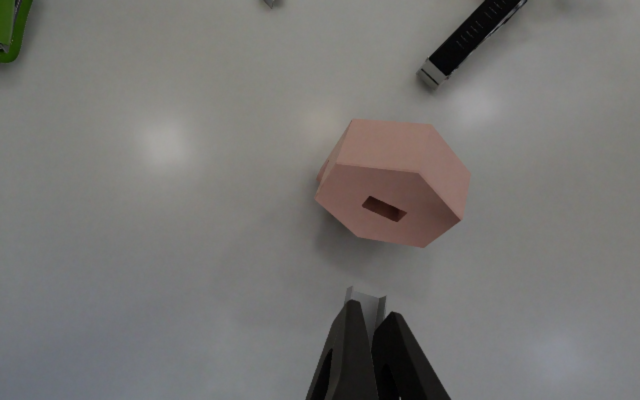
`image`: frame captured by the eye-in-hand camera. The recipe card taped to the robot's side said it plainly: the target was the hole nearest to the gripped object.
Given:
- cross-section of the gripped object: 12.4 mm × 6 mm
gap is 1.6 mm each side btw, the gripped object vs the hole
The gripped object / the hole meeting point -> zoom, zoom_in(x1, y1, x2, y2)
zoom_in(290, 150, 520, 380)
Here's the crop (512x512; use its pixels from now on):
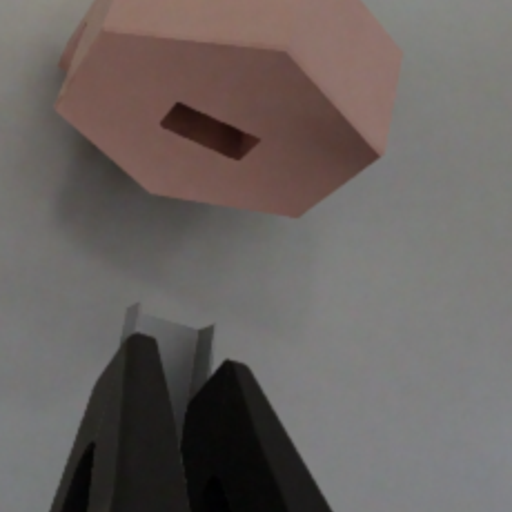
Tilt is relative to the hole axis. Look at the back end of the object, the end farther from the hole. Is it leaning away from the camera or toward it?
Away
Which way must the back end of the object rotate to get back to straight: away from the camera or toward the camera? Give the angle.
Toward the camera, 7°
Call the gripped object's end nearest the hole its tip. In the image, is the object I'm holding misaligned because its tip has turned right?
No
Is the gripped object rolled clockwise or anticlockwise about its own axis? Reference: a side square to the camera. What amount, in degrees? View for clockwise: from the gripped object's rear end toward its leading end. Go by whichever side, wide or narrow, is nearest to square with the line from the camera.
21 degrees clockwise
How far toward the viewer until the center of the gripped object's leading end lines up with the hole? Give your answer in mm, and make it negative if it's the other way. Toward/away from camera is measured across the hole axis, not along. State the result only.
-5
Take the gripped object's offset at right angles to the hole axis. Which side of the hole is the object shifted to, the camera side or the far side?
The camera side, 5 mm.
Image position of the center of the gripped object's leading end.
(171, 316)
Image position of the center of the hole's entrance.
(208, 132)
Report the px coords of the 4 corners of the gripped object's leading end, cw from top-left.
(124, 309), (139, 301), (218, 324), (200, 331)
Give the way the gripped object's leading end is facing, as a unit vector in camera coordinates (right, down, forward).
[0.20, -0.89, 0.42]
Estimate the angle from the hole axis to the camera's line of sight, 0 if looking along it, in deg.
58
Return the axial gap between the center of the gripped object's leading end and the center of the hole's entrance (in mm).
36
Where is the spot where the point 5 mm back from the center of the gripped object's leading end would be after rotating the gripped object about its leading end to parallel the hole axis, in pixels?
(162, 348)
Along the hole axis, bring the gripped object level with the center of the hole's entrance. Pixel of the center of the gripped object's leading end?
(226, 119)
